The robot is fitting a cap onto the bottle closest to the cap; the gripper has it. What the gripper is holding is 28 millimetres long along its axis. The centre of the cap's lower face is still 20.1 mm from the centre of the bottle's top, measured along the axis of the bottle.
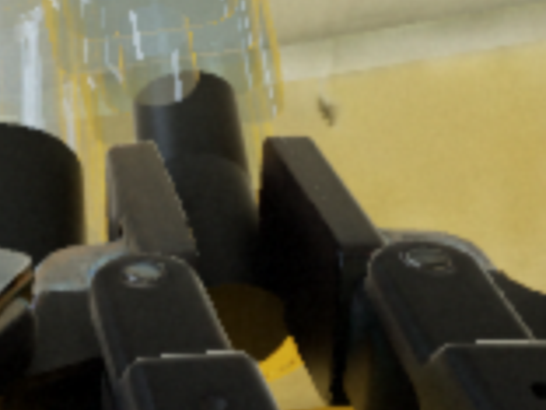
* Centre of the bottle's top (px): (159, 80)
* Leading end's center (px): (190, 200)
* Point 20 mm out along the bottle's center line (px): (172, 175)
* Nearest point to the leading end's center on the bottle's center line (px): (172, 175)
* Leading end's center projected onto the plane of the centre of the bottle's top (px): (177, 105)
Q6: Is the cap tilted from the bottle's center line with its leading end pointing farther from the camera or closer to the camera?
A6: Farther
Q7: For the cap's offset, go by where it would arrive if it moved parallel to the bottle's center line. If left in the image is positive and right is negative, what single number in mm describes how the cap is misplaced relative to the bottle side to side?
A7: -2.2 mm
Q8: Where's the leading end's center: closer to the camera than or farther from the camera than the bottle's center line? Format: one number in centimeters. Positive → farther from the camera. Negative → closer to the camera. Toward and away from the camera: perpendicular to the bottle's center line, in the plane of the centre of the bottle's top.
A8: 0.68
